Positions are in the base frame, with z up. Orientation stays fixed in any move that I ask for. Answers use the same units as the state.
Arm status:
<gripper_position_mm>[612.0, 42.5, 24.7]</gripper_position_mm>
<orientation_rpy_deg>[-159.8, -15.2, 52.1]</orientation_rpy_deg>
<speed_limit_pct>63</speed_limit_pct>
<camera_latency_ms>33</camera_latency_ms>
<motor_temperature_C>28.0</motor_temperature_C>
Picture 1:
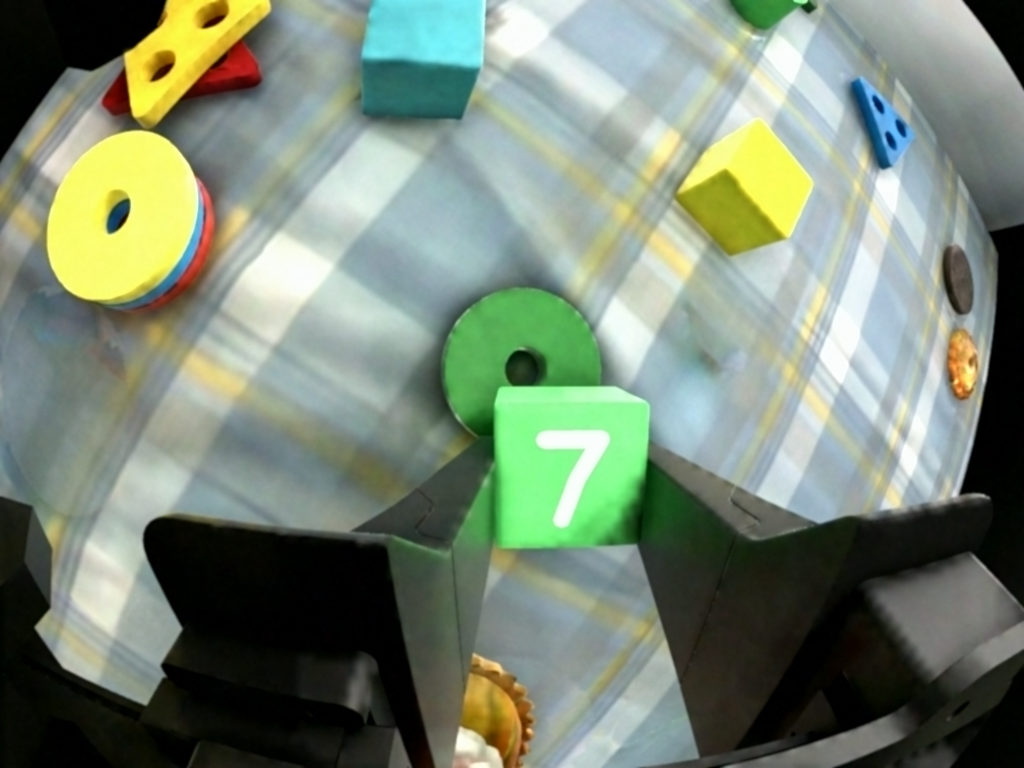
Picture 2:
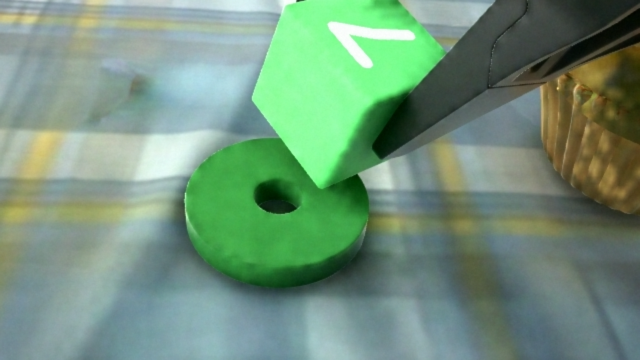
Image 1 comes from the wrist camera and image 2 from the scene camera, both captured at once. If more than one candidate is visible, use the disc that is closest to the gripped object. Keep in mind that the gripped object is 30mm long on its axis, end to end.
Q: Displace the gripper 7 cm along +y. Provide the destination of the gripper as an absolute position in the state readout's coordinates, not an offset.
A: [612.0, 112.5, 24.7]
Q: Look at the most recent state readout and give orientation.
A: [-159.8, -15.2, 52.1]
